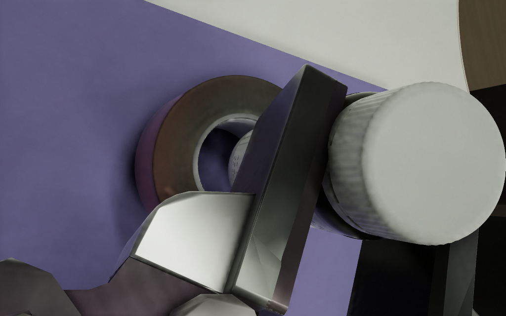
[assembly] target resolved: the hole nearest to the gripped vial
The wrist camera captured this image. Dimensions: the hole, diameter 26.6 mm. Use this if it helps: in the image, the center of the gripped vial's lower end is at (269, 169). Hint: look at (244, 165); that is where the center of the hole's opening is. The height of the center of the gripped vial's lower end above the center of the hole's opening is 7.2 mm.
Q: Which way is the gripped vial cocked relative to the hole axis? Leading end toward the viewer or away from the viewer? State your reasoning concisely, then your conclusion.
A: If it were straight, the gripped vial would be seen about 26° from end-on
It's seen about 16° from end-on
Its tail end leans 26 - 16 = 10° toward the viewer, so its leading end points away from the viewer
Answer: away
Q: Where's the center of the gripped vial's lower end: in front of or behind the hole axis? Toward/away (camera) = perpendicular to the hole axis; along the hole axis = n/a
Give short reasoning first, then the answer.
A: Leading end at (269, 169), hole at (244, 165)
Gap along the axis ≈ 7.2 mm
Pushed straight in, it lands at (258, 170)
Its miss has a component of 14.2 px away from the viewer
Scale that way ≈ 3.25 px/mm
Offset = 14.2 / 3.25 = 4.4 mm
Answer: behind
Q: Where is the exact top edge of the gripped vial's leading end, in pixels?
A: (266, 126)
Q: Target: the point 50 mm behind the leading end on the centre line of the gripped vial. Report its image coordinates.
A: (346, 166)
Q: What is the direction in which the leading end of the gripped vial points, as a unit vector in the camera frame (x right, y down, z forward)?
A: [-0.24, 0.03, 0.97]
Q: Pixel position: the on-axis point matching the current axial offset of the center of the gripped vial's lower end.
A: (254, 164)
